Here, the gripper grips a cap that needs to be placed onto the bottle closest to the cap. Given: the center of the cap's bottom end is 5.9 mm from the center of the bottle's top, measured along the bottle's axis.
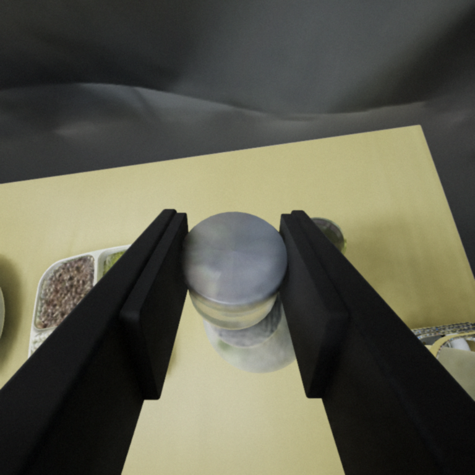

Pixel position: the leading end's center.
(233, 285)

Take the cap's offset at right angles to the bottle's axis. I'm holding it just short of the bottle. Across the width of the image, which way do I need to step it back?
To the right.

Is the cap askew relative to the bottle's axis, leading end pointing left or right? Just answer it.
Left

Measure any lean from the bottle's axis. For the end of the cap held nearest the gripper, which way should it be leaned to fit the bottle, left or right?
left

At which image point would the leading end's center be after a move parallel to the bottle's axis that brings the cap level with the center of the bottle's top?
(236, 287)

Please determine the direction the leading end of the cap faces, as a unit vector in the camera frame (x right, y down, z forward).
[-0.02, 0.57, 0.82]

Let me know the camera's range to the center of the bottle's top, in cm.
8.7 cm

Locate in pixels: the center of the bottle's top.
(243, 305)

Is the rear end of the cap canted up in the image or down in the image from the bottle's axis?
Up

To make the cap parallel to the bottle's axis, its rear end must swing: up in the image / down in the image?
Down

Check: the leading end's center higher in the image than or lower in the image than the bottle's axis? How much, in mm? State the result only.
Higher, 6.2 mm

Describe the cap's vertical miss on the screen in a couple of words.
Too far up
